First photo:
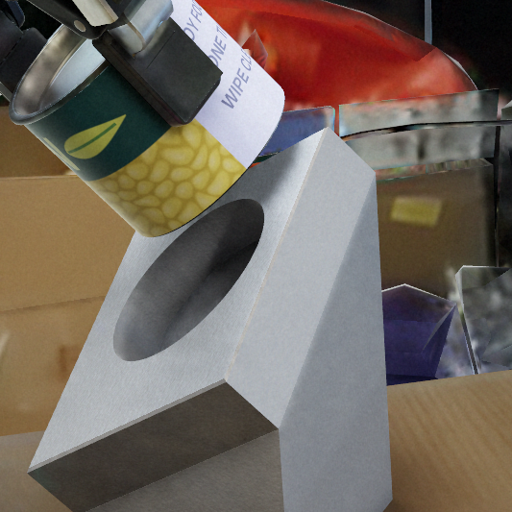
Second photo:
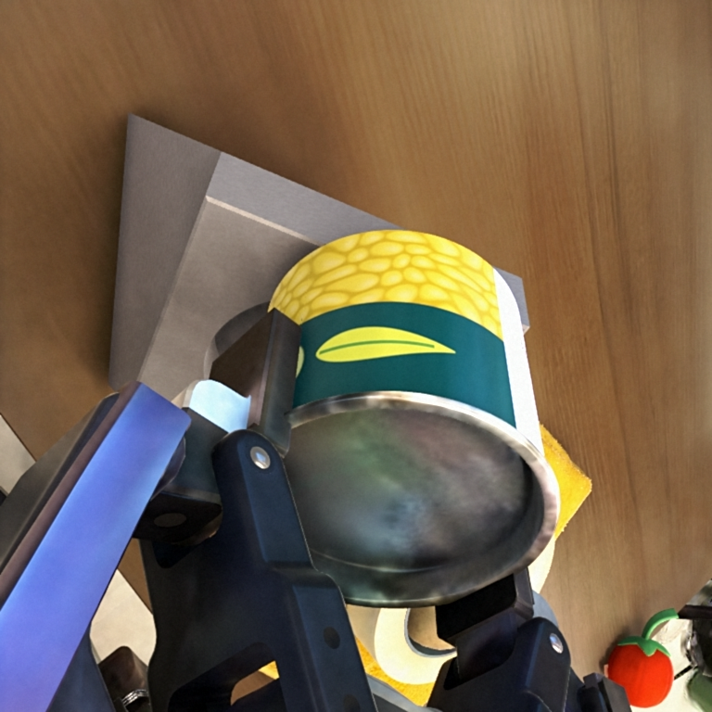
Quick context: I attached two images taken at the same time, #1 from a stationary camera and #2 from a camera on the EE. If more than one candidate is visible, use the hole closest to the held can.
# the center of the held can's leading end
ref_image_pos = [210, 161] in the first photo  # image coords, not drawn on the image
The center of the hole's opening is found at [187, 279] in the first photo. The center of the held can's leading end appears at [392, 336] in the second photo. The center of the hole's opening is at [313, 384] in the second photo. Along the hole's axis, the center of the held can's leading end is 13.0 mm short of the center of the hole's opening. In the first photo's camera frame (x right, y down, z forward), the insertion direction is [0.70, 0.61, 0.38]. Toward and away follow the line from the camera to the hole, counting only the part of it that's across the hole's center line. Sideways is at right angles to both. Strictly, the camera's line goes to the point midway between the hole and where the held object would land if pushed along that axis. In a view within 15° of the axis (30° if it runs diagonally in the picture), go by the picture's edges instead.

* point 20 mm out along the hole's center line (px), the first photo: [142, 237]
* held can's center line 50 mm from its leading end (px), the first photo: [98, 52]
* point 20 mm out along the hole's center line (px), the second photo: [306, 435]
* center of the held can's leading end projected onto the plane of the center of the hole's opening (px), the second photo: [393, 304]
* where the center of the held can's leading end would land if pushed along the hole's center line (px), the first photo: [238, 188]

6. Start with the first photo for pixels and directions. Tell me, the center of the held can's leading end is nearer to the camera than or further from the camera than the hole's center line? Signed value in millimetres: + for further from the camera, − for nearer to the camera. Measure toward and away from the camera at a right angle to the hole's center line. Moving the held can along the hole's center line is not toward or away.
21

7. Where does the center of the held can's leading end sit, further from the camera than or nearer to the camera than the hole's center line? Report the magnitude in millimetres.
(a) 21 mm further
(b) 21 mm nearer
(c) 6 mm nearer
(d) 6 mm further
a

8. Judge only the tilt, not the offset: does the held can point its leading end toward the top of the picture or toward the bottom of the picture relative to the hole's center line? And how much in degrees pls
down, 1°

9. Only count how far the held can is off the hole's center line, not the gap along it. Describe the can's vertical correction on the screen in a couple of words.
Move it down

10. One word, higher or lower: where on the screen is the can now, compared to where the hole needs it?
higher

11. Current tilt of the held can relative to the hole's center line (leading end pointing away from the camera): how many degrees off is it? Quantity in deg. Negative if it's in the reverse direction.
-1
